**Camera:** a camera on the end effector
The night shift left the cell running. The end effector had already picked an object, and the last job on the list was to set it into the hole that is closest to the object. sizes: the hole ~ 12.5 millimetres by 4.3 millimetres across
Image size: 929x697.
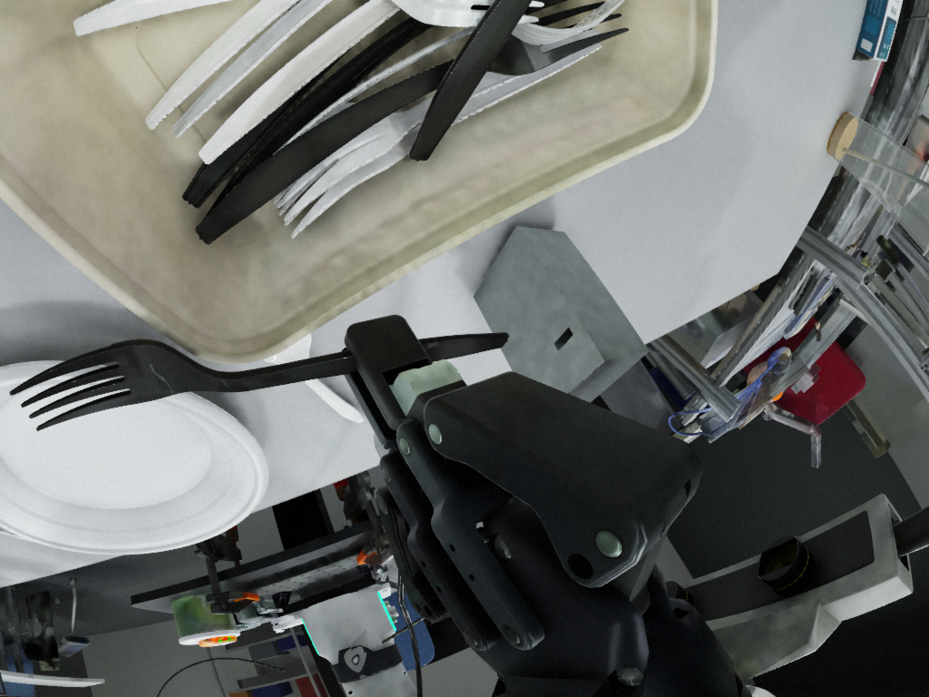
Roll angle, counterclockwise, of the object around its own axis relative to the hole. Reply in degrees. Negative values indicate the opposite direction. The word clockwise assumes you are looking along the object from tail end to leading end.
6
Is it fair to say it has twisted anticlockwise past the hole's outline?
Yes
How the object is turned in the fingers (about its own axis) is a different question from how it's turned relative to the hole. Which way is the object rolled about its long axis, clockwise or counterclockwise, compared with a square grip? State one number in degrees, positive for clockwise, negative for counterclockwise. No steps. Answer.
-3
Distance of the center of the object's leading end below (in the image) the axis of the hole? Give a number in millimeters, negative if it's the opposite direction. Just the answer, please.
-2.7
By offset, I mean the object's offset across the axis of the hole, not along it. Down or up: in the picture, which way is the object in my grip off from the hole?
up
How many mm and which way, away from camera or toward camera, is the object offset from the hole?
3.3 mm away from the camera.
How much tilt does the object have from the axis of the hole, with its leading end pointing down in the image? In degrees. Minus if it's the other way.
-2
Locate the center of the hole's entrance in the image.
x=563, y=339
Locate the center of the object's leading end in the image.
x=506, y=339
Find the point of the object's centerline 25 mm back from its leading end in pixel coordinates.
x=455, y=347
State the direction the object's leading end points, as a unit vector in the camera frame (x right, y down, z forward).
[0.83, -0.14, 0.54]
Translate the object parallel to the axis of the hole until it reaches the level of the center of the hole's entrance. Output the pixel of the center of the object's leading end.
x=557, y=334
